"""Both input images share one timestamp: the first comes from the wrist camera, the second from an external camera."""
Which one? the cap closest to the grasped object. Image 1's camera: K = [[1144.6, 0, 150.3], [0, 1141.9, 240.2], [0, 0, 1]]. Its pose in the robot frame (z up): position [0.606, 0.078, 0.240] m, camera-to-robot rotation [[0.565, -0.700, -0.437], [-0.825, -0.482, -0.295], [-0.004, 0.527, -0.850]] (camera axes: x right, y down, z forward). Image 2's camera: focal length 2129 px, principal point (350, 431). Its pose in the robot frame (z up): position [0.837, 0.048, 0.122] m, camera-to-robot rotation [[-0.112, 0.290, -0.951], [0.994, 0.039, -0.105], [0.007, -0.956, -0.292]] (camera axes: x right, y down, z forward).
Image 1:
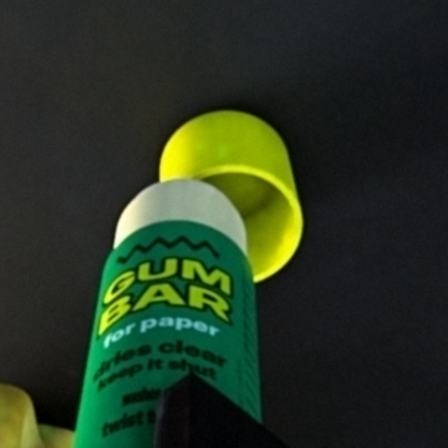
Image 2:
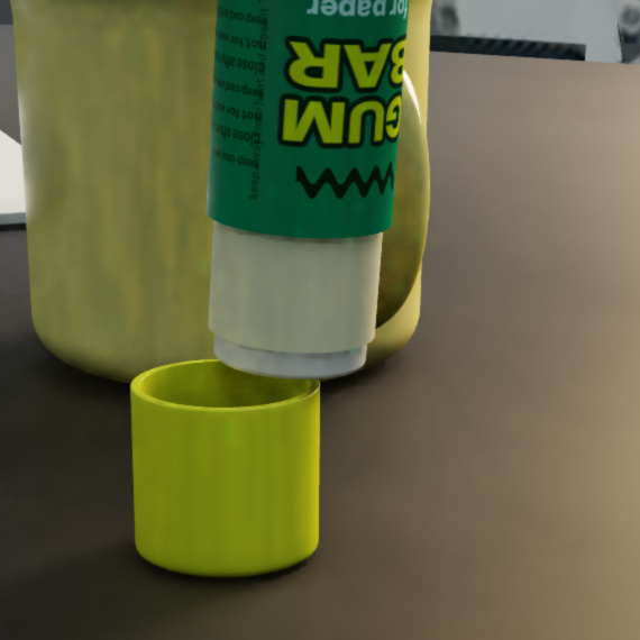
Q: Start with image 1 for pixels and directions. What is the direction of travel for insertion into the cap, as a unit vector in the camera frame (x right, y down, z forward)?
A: [0.00, -0.53, 0.85]

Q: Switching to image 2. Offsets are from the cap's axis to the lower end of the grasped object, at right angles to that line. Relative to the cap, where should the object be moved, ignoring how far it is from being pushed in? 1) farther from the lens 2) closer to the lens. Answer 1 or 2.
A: 2

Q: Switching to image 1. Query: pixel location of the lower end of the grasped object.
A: (181, 228)

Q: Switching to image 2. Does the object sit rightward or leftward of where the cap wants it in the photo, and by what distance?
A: Rightward, 10 mm

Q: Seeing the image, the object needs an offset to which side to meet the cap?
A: The left

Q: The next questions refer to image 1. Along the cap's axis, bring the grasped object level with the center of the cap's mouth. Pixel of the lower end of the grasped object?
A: (181, 221)

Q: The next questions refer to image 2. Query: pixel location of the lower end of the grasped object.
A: (289, 358)

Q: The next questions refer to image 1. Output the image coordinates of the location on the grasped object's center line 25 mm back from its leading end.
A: (178, 290)

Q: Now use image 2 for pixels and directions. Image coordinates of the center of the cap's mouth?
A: (225, 383)

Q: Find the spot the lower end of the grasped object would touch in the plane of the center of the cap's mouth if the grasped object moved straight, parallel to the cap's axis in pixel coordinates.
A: (289, 378)

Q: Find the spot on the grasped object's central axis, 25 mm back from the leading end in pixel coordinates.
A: (299, 208)

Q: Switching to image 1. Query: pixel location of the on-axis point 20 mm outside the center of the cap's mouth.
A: (236, 279)

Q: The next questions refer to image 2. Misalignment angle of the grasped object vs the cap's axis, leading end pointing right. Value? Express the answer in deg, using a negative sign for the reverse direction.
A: -4

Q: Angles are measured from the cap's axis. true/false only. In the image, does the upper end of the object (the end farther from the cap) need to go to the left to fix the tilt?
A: true

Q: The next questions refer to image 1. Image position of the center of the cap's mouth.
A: (231, 228)

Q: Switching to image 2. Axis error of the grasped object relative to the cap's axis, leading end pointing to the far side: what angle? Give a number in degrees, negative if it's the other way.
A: 1

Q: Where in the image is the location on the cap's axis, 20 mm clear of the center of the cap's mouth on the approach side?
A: (224, 262)
